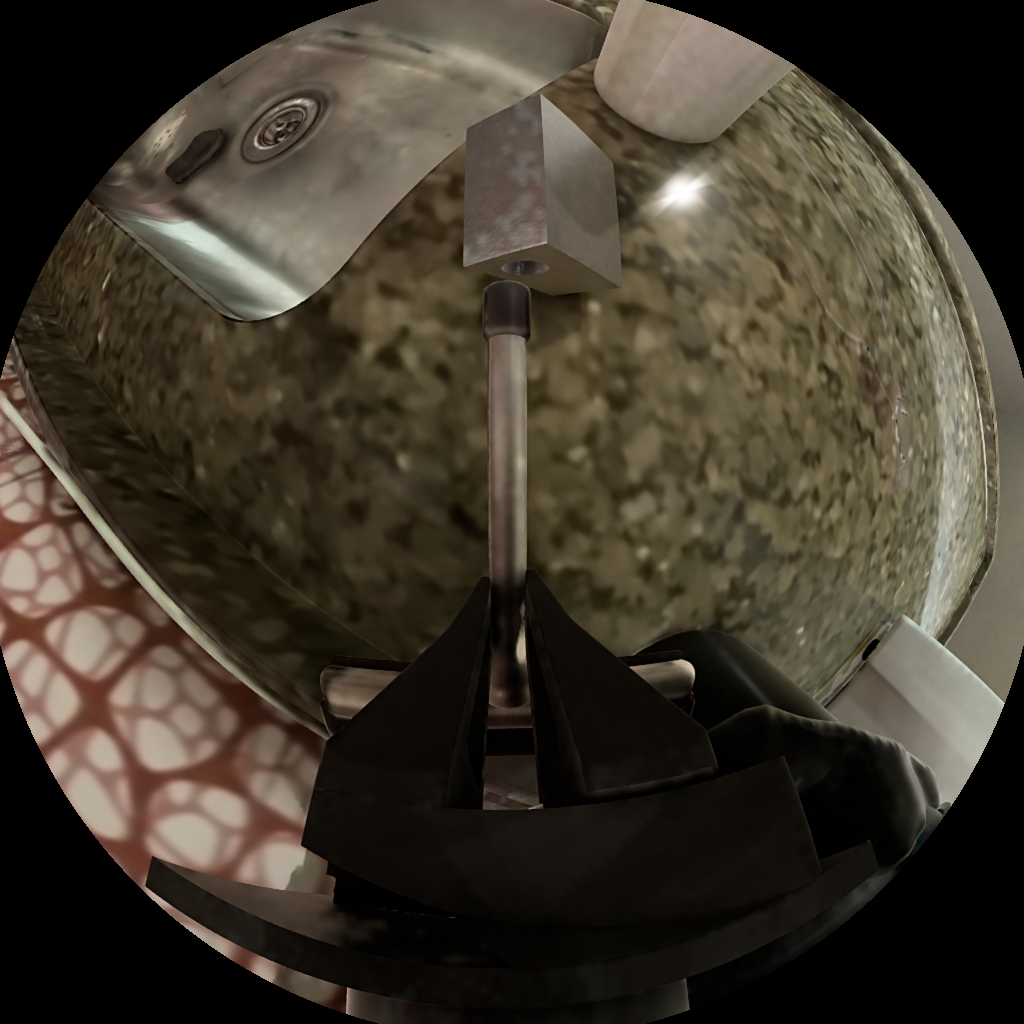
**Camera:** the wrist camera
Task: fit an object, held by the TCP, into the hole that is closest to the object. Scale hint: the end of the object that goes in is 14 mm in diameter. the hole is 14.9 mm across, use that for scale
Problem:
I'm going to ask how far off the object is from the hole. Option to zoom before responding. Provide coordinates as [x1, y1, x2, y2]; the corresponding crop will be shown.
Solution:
[390, 220, 630, 460]
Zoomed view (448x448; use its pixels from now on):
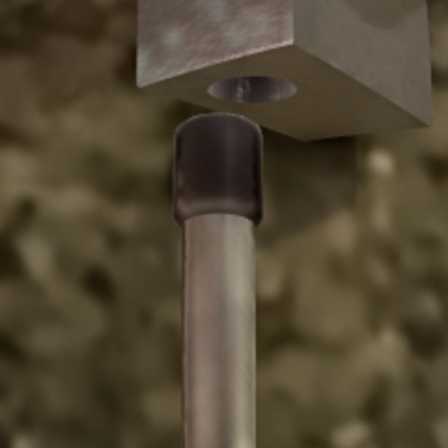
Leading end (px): [218, 129]
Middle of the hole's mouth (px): [252, 90]
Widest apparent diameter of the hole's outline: 88 px
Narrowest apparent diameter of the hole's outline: 27 px
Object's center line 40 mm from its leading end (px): [218, 368]
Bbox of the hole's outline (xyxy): [208, 76, 296, 102]
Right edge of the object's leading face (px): [262, 129]
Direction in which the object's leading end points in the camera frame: [0.00, -0.99, -0.13]
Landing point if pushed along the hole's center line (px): [217, 80]
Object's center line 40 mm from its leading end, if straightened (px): [220, 369]
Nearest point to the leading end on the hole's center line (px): [252, 137]
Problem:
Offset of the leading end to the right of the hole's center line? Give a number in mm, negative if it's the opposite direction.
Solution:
-5.7
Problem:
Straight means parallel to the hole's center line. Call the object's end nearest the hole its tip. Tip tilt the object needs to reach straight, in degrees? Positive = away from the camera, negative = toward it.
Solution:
-12°
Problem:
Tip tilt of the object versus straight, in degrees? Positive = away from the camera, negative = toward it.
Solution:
+12°
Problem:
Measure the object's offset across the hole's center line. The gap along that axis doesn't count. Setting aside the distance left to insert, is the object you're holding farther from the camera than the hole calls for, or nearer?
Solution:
Nearer
